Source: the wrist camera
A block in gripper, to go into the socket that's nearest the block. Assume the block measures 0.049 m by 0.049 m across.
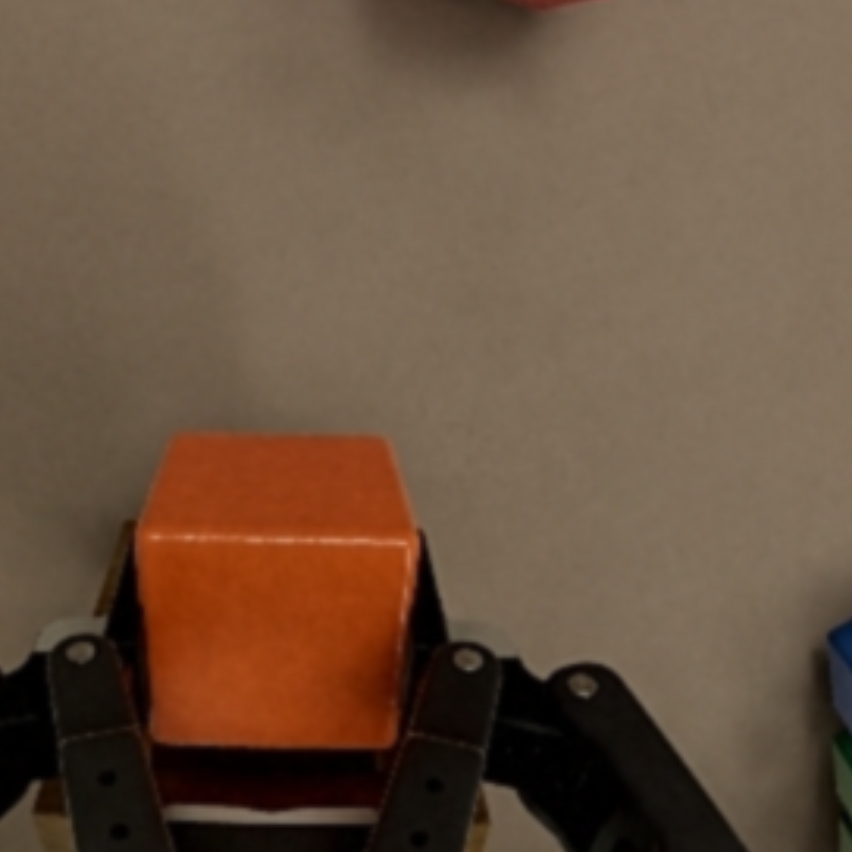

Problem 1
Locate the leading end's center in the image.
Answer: (275, 678)

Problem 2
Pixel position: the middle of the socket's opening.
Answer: (263, 691)

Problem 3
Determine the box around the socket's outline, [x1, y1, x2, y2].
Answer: [137, 622, 384, 774]

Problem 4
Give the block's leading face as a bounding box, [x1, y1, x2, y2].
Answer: [152, 616, 394, 752]

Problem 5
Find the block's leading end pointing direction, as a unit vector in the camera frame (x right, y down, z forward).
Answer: [-0.01, 0.89, 0.45]

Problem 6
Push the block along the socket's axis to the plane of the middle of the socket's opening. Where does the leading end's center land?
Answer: (275, 697)

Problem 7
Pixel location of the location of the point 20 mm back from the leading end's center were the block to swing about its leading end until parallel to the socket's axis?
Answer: (276, 605)

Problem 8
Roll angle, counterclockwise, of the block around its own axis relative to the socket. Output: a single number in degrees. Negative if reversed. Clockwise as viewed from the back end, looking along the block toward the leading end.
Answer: 0

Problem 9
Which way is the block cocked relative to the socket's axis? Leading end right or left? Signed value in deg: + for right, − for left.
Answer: 0

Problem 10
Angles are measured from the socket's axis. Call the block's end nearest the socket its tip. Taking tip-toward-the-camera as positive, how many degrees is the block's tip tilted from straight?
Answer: 4 degrees

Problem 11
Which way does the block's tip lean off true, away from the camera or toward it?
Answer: Toward

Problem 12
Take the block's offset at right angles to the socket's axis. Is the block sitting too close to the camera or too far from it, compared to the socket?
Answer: Too close

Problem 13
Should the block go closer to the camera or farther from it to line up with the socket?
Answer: Farther

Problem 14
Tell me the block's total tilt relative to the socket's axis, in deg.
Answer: 4°
